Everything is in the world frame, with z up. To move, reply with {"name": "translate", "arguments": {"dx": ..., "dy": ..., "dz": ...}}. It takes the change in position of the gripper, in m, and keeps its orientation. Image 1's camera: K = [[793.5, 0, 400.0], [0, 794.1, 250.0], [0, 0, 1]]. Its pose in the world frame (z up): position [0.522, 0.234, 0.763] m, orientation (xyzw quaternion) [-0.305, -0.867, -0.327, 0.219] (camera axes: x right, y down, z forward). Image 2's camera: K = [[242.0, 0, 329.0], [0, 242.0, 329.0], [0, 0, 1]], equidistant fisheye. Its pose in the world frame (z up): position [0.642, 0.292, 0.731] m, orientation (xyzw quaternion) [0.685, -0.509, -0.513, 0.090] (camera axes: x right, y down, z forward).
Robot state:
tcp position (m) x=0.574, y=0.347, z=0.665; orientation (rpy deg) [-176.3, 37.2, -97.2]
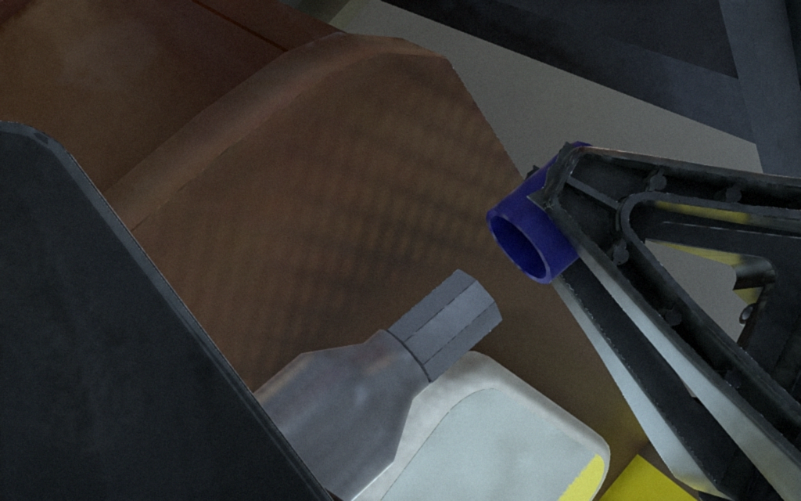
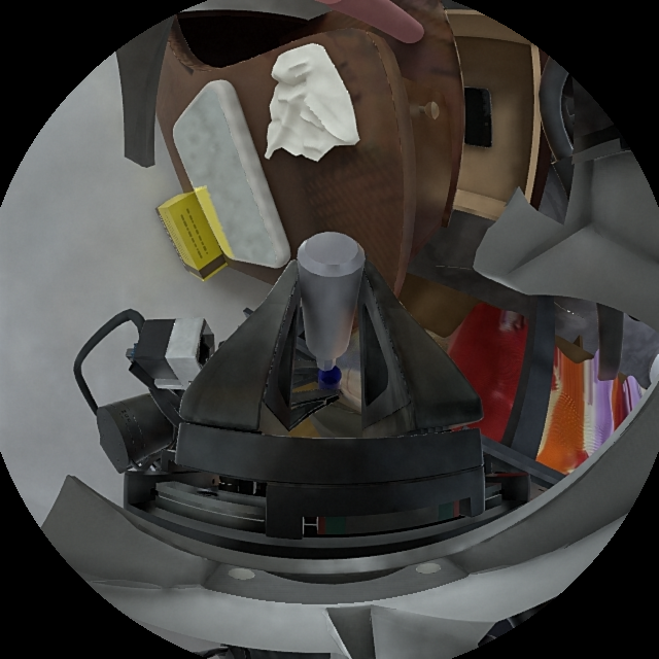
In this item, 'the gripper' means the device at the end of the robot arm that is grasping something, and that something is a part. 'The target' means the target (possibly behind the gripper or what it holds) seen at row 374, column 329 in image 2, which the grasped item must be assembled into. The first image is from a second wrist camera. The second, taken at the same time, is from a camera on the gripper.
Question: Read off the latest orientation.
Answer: [-176.3, 37.2, -97.2]
